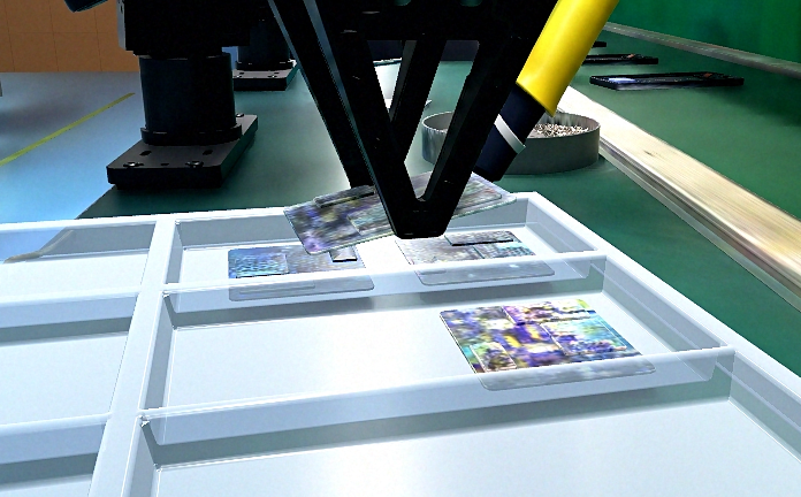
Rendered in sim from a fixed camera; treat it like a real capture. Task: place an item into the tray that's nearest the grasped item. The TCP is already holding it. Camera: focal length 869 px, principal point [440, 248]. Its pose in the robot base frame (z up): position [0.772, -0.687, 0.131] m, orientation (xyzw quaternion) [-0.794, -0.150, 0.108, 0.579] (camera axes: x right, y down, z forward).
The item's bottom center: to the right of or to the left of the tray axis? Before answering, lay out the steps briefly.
Bottom at [393, 206], tray at [423, 315]
Gap along the axis ≈ 36.1 mm
Pushed straight in, it lands at [395, 309]
Its miss has a component of 27.8 px to the left
Scale that way ≈ 2.98 px/mm
Offset = 27.8 / 2.98 = 9.3 mm
So: Left
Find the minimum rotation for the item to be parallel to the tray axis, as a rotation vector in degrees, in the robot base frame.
[-5, 9, 0]
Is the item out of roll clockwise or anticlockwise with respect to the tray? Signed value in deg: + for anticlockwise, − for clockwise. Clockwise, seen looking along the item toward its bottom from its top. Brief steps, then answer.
Across its bottom, its midline runs from [294, 232] to [487, 182]
Matched to the tray, that would run from [293, 230] to [489, 184]
So it's rolled about 4° anticlockwise
So: +4
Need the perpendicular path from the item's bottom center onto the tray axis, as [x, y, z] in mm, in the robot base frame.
[10.8, -1.5, 0.0]
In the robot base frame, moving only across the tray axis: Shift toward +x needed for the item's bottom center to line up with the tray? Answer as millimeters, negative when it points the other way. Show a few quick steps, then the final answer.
Move to the right ≈ 9.3 mm, along [0.92, 0.40, 0.00]
Move away from the viewer ≈ -5.7 mm, along [-0.40, 0.92, 0.00]
x: 9.3 × 0.92 + -5.7 × -0.4 = 10.8 mm
So: +10.8
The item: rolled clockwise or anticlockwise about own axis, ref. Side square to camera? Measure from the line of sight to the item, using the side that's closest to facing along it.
Anticlockwise
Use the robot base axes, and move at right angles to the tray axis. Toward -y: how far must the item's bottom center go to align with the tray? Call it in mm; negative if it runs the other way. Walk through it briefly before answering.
Move to the right ≈ 9.3 mm, along [0.92, 0.40, 0.00]
Move away from the viewer ≈ -5.7 mm, along [-0.40, 0.92, 0.00]
y: 9.3 × 0.4 + -5.7 × 0.92 = -1.5 mm
So: +1.5
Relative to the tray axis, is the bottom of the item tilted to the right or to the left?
Right
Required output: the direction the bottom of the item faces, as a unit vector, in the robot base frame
[0.15, 0.09, -0.98]
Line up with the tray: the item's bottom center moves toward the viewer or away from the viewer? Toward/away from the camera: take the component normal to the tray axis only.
Toward
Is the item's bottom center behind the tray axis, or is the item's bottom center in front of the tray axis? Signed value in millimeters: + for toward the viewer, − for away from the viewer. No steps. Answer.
-5.7
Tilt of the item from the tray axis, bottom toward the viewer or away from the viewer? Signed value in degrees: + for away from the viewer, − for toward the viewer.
+1
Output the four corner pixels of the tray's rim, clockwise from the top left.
[161, 290], [607, 255], [729, 345], [139, 408]
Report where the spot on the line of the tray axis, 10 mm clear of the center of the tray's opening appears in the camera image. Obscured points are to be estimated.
[423, 287]
